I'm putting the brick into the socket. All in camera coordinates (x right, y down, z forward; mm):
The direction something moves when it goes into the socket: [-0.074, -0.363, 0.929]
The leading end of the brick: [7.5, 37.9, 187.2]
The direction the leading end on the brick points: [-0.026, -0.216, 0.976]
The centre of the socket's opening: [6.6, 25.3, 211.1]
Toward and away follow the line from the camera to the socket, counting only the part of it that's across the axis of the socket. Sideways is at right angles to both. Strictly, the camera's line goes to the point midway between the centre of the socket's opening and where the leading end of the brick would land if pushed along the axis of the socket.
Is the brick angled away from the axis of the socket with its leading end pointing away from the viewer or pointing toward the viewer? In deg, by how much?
Away, 9°
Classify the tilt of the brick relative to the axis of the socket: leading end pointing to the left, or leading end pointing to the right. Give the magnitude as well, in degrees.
Right, 1°
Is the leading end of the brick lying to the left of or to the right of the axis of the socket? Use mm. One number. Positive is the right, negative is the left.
-1.6
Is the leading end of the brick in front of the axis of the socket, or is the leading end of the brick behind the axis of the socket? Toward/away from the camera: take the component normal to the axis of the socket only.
Behind
